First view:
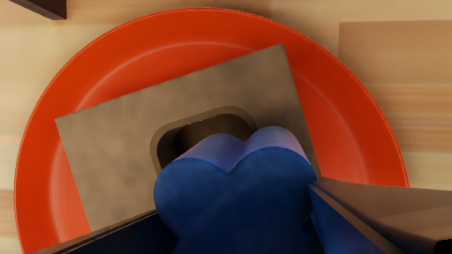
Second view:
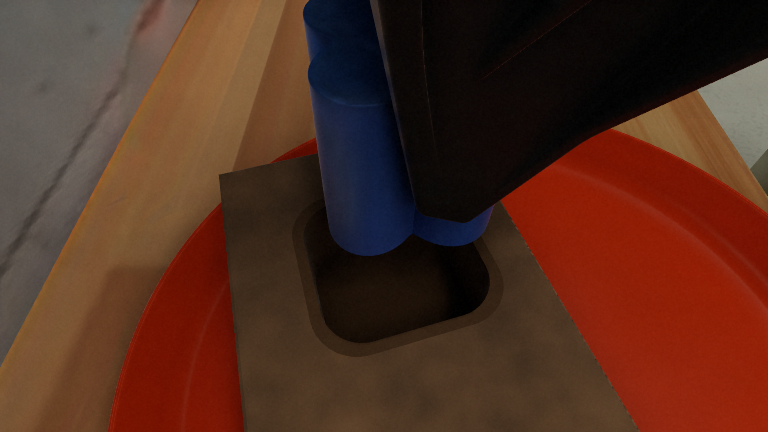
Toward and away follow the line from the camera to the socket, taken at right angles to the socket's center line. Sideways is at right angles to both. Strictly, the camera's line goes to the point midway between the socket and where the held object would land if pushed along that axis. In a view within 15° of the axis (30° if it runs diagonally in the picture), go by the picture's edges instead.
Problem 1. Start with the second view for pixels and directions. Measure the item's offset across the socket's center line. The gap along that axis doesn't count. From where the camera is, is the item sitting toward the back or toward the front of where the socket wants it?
back
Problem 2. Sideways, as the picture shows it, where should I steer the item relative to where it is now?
Further left
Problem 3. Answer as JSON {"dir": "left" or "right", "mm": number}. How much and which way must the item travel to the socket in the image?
{"dir": "left", "mm": 2.1}
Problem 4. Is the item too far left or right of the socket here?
right
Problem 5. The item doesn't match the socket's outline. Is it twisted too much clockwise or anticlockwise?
clockwise
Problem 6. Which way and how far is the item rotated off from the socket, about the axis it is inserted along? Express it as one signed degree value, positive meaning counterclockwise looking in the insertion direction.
-9°
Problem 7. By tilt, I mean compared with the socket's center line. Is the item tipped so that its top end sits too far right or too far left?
right
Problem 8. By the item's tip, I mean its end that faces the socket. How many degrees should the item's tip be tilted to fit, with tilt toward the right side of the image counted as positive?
2°
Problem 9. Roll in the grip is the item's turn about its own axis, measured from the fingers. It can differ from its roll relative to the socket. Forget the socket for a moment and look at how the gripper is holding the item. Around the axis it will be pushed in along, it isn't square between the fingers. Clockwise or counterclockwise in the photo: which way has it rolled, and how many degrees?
clockwise, 6 degrees
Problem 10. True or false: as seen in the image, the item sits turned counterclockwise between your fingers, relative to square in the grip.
False
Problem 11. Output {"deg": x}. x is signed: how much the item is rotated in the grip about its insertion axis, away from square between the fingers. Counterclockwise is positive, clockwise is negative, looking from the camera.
{"deg": -6}
